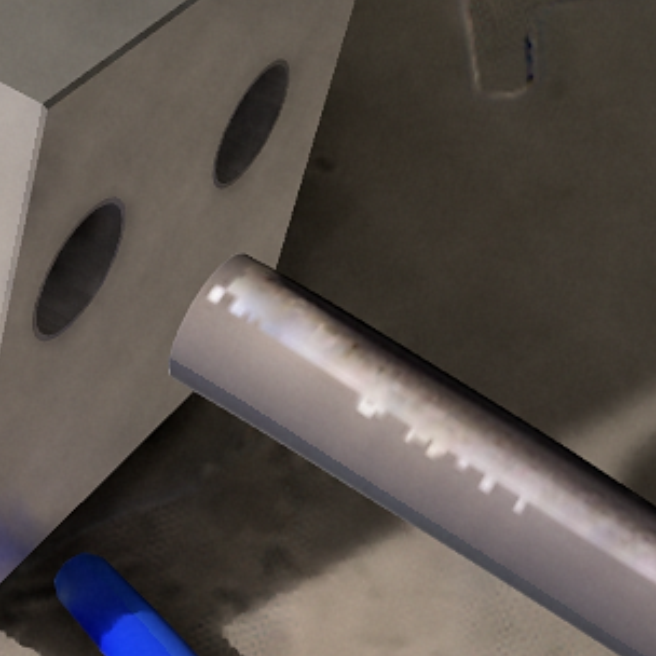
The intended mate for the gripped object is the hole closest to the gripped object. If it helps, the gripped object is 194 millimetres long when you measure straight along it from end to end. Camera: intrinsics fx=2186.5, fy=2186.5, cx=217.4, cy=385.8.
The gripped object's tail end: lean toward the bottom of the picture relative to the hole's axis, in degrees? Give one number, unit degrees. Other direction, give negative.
3
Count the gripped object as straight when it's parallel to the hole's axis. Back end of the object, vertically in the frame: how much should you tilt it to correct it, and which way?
3°, up
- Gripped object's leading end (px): (204, 313)
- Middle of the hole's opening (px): (79, 270)
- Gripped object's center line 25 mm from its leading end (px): (378, 418)
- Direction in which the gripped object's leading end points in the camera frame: [-0.83, -0.51, 0.21]
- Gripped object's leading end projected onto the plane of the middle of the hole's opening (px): (86, 251)
